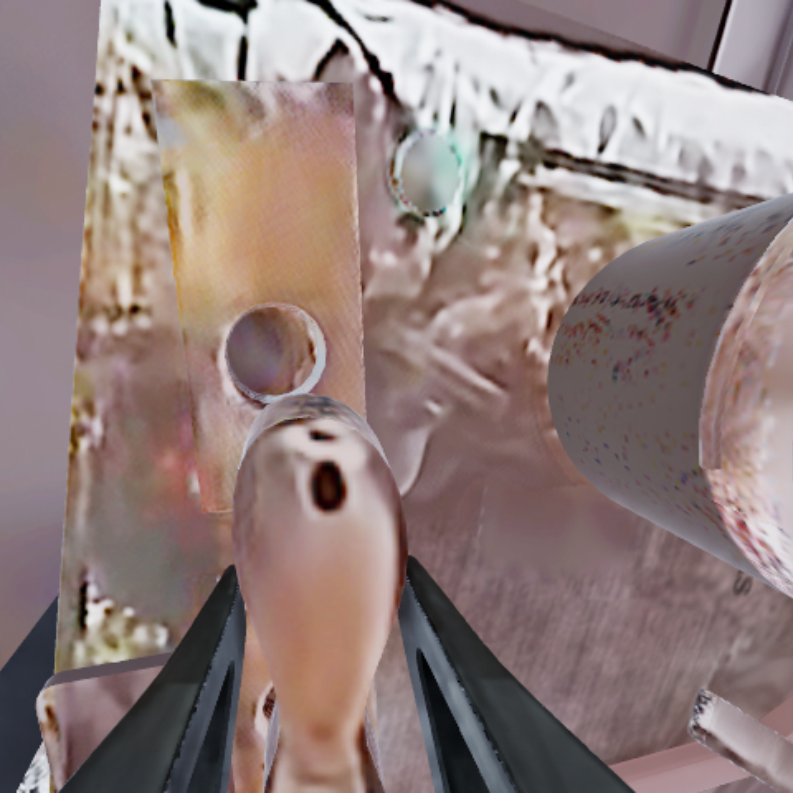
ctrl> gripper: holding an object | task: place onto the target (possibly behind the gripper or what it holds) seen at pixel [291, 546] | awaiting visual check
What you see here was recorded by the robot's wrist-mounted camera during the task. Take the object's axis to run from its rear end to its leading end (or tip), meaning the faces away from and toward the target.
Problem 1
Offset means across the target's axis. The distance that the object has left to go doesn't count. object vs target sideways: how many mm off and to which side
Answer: 3.0 mm, right
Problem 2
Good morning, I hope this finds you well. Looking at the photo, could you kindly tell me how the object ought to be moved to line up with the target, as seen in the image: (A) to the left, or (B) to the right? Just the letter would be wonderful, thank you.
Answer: A
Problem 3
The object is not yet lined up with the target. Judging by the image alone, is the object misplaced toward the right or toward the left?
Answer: Toward the right
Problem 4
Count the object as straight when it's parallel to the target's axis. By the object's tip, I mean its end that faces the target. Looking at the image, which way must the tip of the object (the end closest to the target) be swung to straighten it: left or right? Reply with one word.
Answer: left
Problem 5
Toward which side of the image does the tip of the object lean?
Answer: Right
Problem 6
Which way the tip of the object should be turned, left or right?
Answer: It should be turned to the left.
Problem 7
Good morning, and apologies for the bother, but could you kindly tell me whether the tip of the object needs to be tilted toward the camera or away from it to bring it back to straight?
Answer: Toward
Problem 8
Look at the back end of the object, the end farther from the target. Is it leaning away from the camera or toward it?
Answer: Toward it
